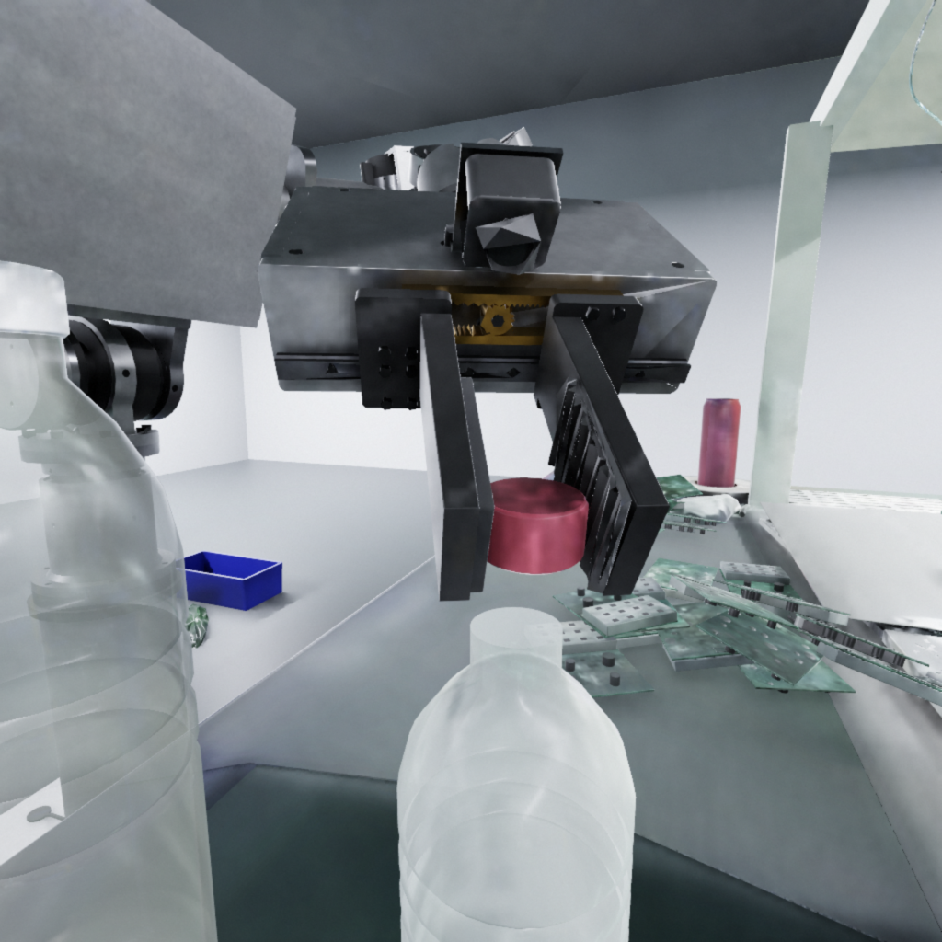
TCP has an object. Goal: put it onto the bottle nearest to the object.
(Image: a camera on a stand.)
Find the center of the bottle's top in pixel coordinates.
(516, 625)

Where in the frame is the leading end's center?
(528, 550)

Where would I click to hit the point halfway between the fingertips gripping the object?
(546, 553)

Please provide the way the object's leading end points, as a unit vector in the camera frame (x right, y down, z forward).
[-0.02, 0.95, 0.31]

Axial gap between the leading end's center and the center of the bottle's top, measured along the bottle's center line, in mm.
18.4 mm

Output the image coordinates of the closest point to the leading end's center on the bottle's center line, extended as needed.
(517, 551)

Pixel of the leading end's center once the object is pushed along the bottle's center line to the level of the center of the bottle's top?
(527, 624)

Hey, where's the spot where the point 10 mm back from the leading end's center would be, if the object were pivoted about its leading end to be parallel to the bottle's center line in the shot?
(529, 508)

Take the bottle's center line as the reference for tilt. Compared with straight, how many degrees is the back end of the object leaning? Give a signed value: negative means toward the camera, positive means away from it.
-9°

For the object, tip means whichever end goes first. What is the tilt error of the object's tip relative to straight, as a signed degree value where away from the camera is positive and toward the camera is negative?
+9°

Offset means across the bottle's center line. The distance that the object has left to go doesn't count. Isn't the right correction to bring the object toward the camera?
Yes

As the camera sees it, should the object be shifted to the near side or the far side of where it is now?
the near side
